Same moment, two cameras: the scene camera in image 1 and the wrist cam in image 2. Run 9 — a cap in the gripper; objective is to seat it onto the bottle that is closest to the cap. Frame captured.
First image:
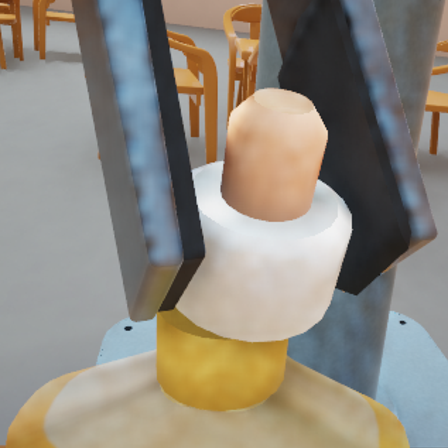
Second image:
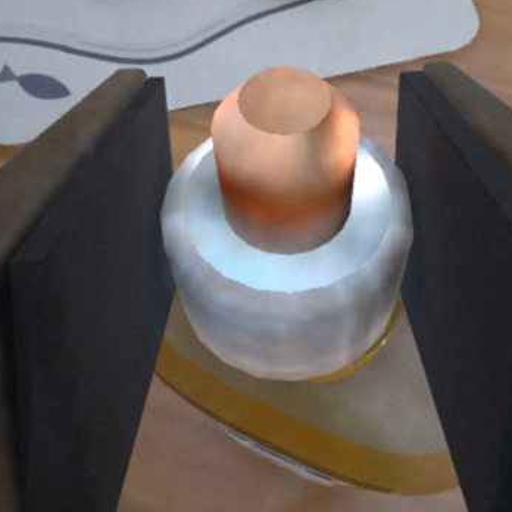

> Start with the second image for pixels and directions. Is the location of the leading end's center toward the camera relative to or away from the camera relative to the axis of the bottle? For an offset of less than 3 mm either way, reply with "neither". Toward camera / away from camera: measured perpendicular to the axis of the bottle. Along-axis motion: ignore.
neither
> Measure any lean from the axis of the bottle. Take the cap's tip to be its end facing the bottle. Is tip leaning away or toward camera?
toward
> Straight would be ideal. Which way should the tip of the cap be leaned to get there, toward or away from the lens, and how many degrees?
Away from the lens, 13°
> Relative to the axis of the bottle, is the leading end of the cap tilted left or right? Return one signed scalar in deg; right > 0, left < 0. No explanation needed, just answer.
1
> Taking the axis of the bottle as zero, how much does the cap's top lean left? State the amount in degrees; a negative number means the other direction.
1
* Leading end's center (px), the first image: (250, 280)
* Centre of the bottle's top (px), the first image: (226, 300)
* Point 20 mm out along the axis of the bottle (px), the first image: (232, 200)
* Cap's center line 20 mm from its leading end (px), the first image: (267, 190)
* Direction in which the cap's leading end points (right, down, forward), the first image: [-0.21, 0.81, 0.55]
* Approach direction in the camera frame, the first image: [-0.12, 0.92, 0.38]
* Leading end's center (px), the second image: (289, 276)
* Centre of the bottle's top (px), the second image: (320, 283)
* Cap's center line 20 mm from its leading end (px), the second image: (286, 194)
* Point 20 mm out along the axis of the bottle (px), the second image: (325, 238)
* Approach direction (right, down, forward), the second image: [0.02, 0.36, 0.93]
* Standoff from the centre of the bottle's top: 4 mm
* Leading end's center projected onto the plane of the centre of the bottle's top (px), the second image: (289, 283)
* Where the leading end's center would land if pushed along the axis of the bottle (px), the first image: (249, 297)
